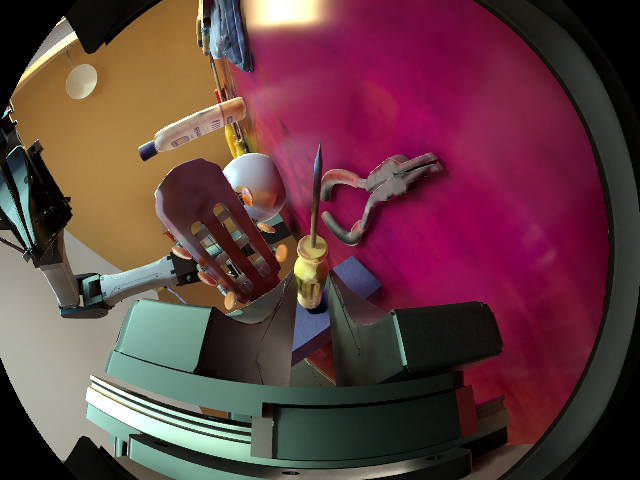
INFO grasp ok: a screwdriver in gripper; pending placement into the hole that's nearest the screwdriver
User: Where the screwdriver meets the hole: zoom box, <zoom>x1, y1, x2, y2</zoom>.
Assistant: <zoom>260, 230, 360, 330</zoom>
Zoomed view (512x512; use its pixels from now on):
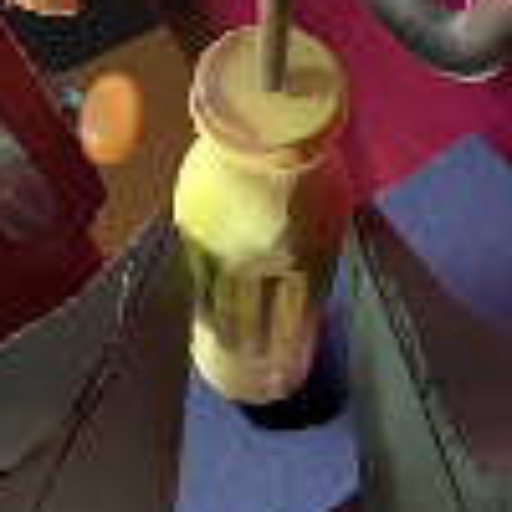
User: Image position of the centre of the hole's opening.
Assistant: [290, 369]
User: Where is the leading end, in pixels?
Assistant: [253, 351]
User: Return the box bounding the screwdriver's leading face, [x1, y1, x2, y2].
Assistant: [194, 299, 313, 405]
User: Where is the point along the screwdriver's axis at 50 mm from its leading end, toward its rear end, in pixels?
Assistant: [265, 170]
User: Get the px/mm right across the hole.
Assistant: 6.7
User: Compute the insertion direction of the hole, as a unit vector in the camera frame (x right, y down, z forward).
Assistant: [0.08, 0.63, 0.77]
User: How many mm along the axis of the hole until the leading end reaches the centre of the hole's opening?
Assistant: 6.7 mm
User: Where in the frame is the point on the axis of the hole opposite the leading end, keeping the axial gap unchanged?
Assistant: [286, 351]
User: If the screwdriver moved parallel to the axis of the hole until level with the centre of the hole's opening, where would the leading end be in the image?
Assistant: [258, 370]
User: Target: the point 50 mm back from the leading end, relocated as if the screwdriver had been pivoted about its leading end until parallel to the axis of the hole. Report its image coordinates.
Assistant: [202, 160]
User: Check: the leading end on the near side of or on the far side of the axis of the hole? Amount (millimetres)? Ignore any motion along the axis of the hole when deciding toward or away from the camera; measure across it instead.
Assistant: Far side, 1.2 mm
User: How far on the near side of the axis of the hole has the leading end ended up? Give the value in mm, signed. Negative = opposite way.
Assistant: -1.2
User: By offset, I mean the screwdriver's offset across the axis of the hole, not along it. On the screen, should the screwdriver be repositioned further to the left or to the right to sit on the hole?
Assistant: It should be repositioned further to the right.
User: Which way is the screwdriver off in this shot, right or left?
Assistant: It's off to the left.
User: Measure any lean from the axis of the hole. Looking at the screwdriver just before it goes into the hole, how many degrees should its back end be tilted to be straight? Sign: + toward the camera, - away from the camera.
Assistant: -3°
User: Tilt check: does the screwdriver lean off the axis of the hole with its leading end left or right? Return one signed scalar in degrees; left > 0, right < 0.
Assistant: 7
